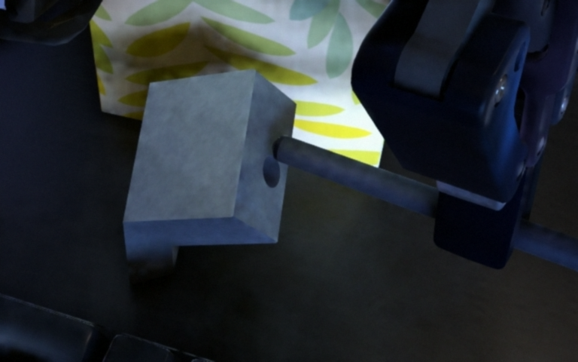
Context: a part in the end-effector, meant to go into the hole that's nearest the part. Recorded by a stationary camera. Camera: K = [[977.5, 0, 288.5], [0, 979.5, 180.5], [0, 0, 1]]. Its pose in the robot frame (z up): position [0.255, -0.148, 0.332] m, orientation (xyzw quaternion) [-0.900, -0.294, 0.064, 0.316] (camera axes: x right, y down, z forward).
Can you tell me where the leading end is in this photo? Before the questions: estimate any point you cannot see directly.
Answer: (273, 145)
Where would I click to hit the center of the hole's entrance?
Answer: (271, 171)
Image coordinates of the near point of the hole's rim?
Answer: (262, 172)
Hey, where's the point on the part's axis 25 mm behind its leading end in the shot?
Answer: (345, 171)
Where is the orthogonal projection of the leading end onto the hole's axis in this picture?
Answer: (275, 171)
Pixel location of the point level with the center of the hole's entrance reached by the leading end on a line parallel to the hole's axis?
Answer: (269, 145)
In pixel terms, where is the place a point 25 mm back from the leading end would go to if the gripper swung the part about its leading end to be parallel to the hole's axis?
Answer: (345, 139)
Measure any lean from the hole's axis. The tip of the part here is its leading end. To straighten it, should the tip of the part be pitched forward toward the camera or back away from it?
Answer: The tip should be pitched back away from the camera.
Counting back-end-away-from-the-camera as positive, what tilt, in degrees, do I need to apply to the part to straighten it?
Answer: -5 degrees
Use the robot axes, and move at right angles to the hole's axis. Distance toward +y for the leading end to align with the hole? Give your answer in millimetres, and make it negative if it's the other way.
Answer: -5
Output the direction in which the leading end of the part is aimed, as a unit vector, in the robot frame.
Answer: [-0.98, -0.08, -0.18]
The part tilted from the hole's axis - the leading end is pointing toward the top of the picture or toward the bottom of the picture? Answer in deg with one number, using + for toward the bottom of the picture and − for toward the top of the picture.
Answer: -22
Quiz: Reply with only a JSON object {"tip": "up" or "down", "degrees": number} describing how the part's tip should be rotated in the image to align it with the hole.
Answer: {"tip": "down", "degrees": 22}
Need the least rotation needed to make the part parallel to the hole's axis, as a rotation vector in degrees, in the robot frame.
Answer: [0, -20, 11]
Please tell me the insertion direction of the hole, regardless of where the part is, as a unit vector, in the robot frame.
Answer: [-0.83, -0.25, -0.50]
